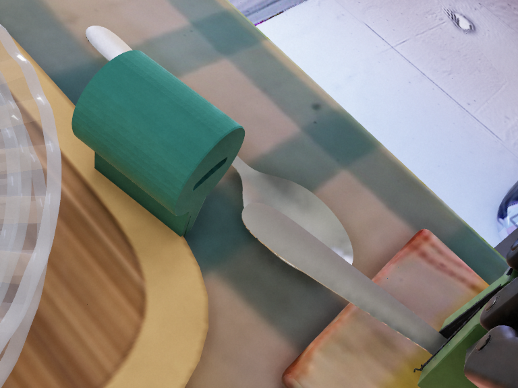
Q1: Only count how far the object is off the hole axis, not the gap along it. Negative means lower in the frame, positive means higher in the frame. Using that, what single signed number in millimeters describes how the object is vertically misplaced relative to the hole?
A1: -2 mm
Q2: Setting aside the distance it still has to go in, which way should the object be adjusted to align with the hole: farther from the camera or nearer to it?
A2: Farther
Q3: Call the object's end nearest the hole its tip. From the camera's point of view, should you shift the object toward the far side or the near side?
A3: The far side
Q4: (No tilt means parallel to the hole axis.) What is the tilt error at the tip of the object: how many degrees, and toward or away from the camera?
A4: 2° away from the camera
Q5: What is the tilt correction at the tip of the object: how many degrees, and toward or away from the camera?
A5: 2° toward the camera
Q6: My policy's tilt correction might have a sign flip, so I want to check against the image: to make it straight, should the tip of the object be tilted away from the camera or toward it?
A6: The tip should be tilted toward the camera.
